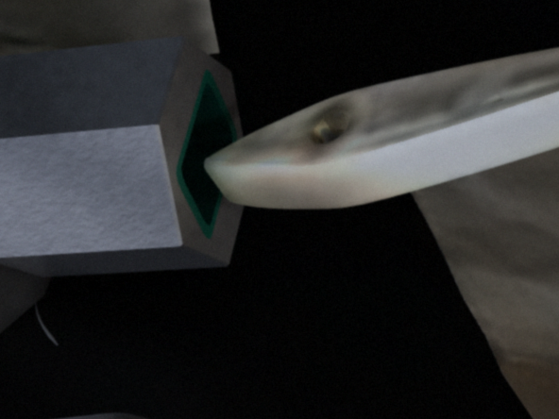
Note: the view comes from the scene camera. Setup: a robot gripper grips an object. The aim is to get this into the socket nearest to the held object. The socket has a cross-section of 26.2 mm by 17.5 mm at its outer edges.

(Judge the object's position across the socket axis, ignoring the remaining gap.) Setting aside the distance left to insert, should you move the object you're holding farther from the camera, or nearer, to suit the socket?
Farther
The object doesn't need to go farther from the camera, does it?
Yes, it does.
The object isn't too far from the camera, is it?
No, it isn't.
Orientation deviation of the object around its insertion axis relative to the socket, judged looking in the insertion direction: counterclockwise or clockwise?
clockwise
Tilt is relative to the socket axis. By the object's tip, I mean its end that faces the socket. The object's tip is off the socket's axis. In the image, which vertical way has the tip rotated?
Down
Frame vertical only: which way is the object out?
Toward the bottom
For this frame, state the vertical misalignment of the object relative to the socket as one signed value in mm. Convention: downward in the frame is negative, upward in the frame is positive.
-5.8 mm
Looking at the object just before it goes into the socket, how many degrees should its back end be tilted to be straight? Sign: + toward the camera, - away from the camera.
-9°
